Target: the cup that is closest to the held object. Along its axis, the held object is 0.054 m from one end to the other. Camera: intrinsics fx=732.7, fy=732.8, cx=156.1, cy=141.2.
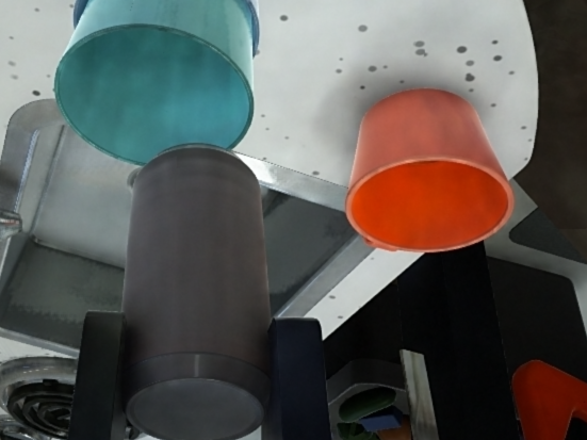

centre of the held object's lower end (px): [196, 181]
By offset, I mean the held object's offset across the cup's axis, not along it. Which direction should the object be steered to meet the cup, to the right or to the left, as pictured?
It should be steered to the left.
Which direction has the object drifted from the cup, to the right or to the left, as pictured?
It has drifted to the right.
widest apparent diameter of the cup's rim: 192 px
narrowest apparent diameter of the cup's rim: 130 px
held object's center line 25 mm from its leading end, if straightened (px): [181, 279]
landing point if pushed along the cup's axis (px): [205, 116]
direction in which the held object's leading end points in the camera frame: [0.04, -0.69, 0.73]
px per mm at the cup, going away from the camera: 2.9
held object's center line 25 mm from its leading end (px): [195, 273]
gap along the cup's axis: 20.0 mm
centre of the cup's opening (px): [152, 103]
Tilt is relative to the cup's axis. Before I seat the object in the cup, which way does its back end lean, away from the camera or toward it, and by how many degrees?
Toward the camera, by 6.3 degrees.
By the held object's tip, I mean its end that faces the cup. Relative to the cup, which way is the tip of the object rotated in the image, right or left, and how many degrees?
Left, 5.5 degrees
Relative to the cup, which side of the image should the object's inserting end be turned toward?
Right
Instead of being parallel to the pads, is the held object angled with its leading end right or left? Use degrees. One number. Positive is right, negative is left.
-1.1
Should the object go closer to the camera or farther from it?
Closer
